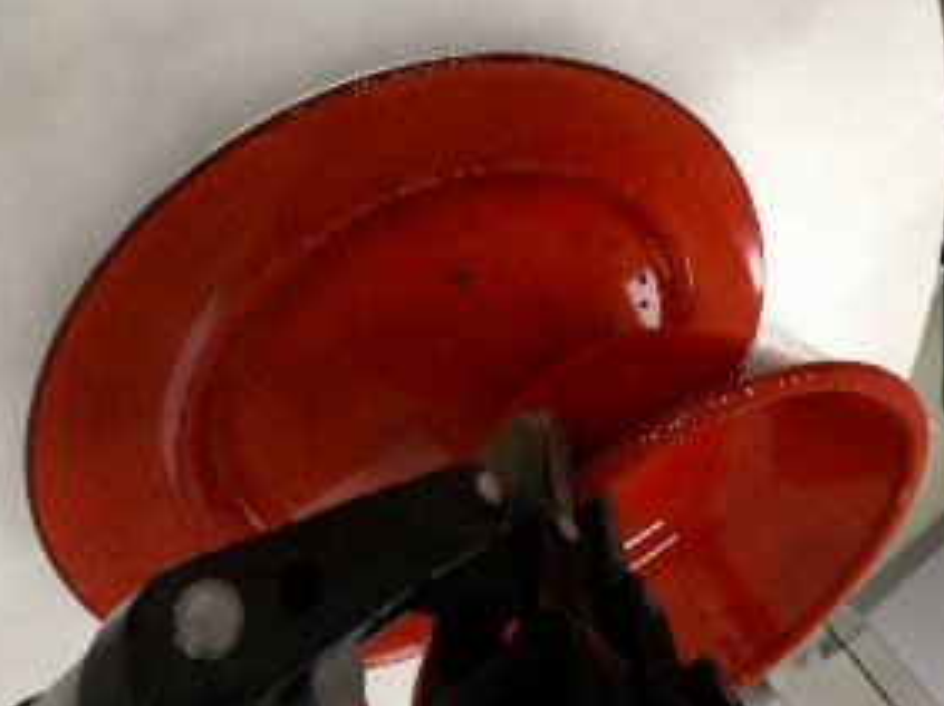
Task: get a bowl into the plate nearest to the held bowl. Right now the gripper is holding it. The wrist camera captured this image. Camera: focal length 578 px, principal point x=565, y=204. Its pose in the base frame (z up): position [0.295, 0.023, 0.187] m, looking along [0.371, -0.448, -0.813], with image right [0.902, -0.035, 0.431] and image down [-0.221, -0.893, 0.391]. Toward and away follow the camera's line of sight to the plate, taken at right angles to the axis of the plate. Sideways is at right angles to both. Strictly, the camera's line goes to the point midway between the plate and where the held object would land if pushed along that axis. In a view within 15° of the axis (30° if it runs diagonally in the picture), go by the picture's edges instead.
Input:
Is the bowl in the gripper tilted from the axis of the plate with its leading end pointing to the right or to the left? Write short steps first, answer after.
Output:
Leading end at x=614, y=437
50 mm back along its center line: x=688, y=564
If it were straight, that would be at x=697, y=557
The difference has a component of 11.0 px to the left
At about 3.39 px/mm, that's 11.0 / 3.39 = 3.2 mm
Its rear end leans asin(3.2 / 50) = 4° that way, so its leading end points to the right
Final answer: Right
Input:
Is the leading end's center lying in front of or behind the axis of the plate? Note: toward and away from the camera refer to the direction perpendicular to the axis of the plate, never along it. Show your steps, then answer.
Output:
Leading end at x=614, y=437, plate at x=519, y=405
Gap along the axis ≈ 24.8 mm
Pushed straight in, it lands at x=583, y=393
Its miss has a component of 26.9 px away from the viewer
Scale that way ≈ 1.72 px/mm
Offset = 26.9 / 1.72 = 15.6 mm
Final answer: Behind
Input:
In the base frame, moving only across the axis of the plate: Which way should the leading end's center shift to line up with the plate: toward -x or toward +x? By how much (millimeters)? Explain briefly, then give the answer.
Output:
Move to the right ≈ -23.5 mm, along [0.94, 0.35, 0.00]
Move away from the viewer ≈ -15.6 mm, along [0.35, -0.94, 0.00]
x: -23.5 × 0.94 + -15.6 × 0.35 = -27.6 mm
Final answer: 27.6 mm -x
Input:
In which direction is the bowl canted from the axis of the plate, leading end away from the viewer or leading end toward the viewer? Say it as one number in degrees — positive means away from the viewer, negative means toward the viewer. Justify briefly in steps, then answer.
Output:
Leading end at x=614, y=437
50 mm back along its center line: x=688, y=564
If it were straight, that would be at x=697, y=557
The difference has a component of 0.9 px away from the viewer
At about 1.6 px/mm, that's 0.9 / 1.6 = 0.6 mm
Its rear end leans asin(0.6 / 50) = 1° that way, so its leading end points toward the viewer
Final answer: -1
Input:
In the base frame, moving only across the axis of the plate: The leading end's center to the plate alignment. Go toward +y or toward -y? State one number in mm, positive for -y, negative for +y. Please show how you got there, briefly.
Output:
Move to the right ≈ -23.5 mm, along [0.94, 0.35, 0.00]
Move away from the viewer ≈ -15.6 mm, along [0.35, -0.94, 0.00]
y: -23.5 × 0.35 + -15.6 × -0.94 = 6.4 mm
Final answer: -6.4
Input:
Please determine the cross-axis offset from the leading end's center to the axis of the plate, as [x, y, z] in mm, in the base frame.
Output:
[-27.5, 6.5, 0.0]
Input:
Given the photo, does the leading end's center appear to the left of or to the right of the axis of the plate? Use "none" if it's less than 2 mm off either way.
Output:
Right
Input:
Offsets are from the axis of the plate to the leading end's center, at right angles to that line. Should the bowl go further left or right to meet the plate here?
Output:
left
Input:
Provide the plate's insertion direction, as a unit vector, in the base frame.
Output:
[0.00, 0.00, -1.00]
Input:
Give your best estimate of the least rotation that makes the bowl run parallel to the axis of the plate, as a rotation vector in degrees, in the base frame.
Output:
[-2, 3, 0]
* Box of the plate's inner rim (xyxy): [161, 118, 753, 625]
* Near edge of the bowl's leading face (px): x=567, y=353
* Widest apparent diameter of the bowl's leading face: 279 px
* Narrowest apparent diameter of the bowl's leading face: 167 px
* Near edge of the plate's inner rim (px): x=357, y=168
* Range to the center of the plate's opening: 23.5 cm
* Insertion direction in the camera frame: [-0.43, -0.39, 0.81]
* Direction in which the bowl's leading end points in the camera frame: [-0.38, -0.43, 0.82]
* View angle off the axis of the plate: 48°
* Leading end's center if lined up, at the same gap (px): x=545, y=453
